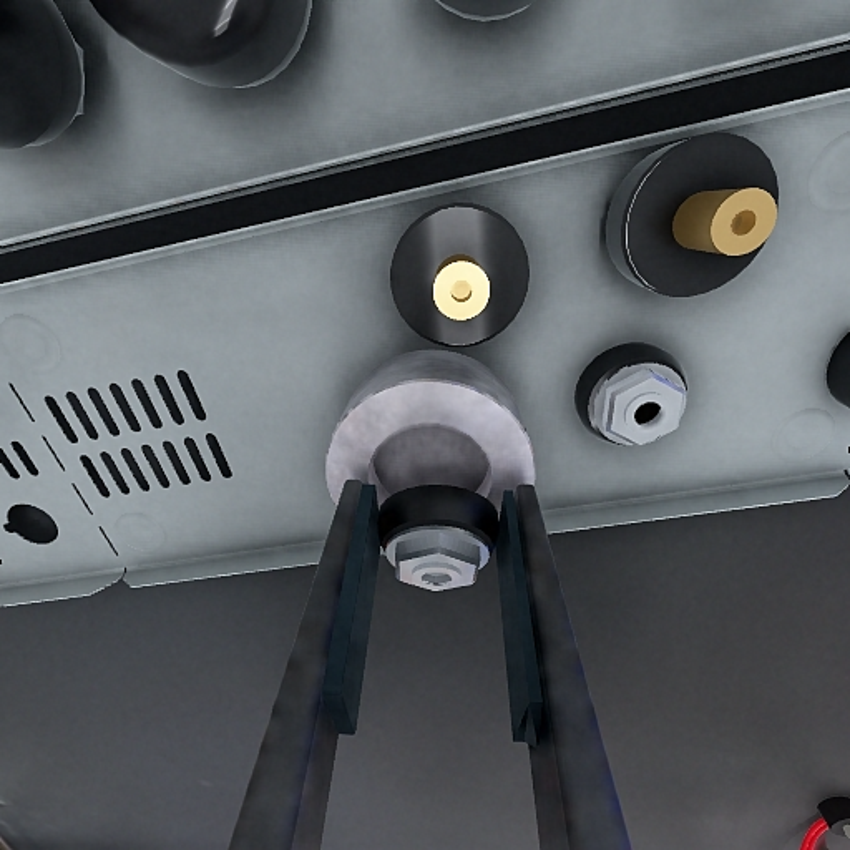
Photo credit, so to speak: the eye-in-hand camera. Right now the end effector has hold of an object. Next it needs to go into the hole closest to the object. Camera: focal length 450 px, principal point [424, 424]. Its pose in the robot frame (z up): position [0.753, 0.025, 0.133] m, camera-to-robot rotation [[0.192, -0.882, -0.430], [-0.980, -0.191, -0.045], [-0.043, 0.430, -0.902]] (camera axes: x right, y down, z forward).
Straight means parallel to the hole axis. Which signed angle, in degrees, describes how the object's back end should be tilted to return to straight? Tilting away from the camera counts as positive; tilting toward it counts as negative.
-21°
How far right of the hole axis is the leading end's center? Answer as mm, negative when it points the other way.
+3
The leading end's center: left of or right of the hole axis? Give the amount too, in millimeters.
right, 3 mm
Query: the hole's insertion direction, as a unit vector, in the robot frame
[0.00, 0.00, -1.00]
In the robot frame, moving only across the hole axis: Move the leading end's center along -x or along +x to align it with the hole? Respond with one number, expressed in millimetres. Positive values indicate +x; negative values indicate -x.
+6
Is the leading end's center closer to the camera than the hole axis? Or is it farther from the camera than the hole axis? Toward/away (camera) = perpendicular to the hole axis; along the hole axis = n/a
farther
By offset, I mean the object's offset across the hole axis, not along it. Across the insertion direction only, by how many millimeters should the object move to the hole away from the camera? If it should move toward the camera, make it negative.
-6 mm
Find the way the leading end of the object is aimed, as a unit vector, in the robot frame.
[0.36, 0.07, -0.93]
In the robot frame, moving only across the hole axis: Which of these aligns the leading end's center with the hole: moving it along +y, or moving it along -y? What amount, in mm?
+y, 4 mm
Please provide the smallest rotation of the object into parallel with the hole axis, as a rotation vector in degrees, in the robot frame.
[-4, 21, 0]
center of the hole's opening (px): [429, 479]
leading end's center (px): [438, 520]
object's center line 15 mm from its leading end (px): [436, 578]
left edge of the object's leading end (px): [377, 517]
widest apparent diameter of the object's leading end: 121 px
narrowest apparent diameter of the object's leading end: 64 px
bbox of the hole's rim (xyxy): [367, 423, 491, 528]
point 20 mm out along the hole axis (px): [426, 528]
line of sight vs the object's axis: 59°
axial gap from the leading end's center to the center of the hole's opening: 9 mm
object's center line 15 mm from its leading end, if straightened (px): [436, 563]
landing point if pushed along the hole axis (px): [438, 499]
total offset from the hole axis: 7 mm
